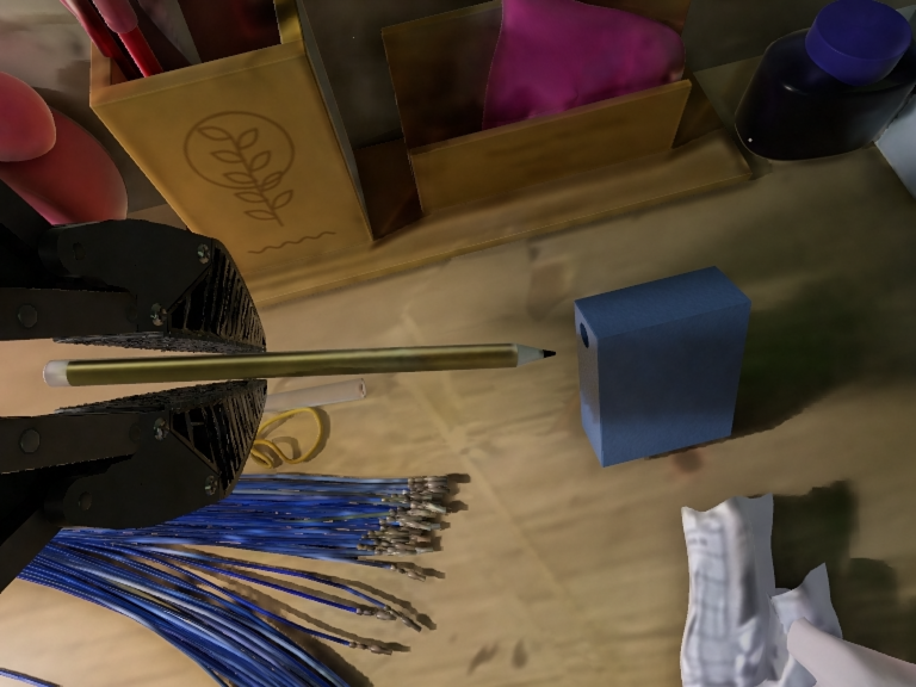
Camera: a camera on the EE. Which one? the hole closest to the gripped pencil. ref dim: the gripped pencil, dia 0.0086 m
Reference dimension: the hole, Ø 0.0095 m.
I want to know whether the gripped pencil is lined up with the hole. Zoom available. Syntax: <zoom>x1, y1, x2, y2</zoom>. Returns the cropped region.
<zoom>460, 280, 630, 450</zoom>
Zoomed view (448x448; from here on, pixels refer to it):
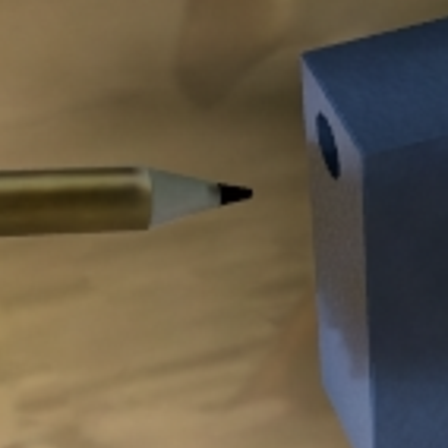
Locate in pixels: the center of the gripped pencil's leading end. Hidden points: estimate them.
x=254, y=193
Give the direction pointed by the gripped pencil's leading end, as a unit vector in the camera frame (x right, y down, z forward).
[0.99, -0.04, 0.11]
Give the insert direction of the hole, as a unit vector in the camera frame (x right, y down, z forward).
[0.97, -0.24, 0.03]
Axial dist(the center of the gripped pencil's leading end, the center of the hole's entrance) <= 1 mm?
No
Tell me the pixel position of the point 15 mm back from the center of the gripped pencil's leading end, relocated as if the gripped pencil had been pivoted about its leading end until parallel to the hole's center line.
x=142, y=220
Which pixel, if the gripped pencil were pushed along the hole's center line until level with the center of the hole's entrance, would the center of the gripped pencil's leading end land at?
x=342, y=171
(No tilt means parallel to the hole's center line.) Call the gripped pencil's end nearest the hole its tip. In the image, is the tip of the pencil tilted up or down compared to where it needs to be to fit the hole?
down
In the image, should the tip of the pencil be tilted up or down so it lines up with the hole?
up
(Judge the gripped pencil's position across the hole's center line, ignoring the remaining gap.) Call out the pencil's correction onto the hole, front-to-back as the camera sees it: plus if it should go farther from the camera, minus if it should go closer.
+4.5 mm
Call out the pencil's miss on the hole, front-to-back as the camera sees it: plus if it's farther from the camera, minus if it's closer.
-4.5 mm
